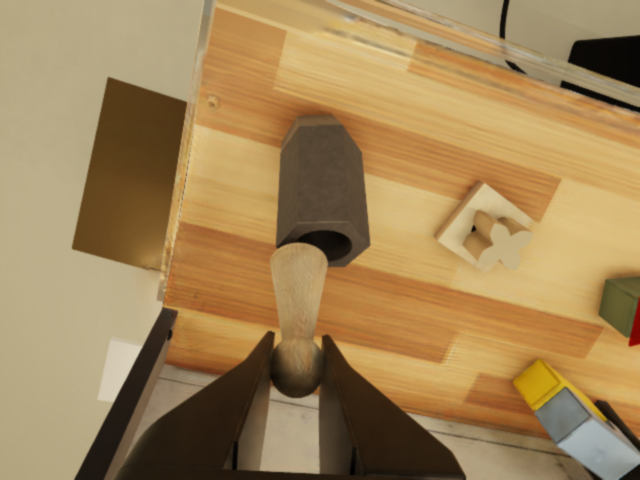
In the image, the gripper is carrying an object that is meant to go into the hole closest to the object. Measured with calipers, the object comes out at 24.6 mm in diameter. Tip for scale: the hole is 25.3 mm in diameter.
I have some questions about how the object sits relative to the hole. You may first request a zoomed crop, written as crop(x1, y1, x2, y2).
crop(160, 150, 450, 440)
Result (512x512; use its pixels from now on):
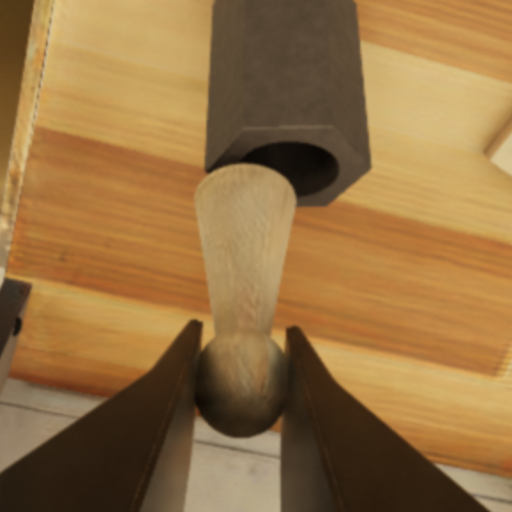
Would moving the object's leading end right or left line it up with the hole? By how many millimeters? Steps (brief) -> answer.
Leading end at [245, 199], hole at [288, 171]
Gap along the axis ≈ 6.4 mm
Pushed straight in, it lands at [245, 177]
Its miss has a component of 42.4 px left
Scale that way ≈ 4.04 px/mm
Offset = 42.4 / 4.04 = 10.5 mm
So: right, 10.5 mm
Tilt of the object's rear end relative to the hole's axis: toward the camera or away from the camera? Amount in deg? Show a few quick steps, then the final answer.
If it were straight, the object would be seen about 59° from end-on
It's seen about 45° from end-on
Its rear end leans 59 - 45 = 14° toward the camera, so its leading end points away from the camera
So: toward, 14°
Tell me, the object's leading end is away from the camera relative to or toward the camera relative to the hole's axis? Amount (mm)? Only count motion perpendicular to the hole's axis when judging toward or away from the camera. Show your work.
Leading end at [245, 199], hole at [288, 171]
Gap along the axis ≈ 6.4 mm
Pushed straight in, it lands at [245, 177]
Its miss has a component of 5.8 px away from the camera
Scale that way ≈ 2.19 px/mm
Offset = 5.8 / 2.19 = 2.6 mm
So: away, 2.6 mm
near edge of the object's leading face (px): [244, 161]
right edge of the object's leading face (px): [295, 198]
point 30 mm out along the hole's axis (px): [290, 283]
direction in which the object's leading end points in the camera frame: [-0.02, -0.67, 0.74]
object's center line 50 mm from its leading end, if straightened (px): [242, 405]
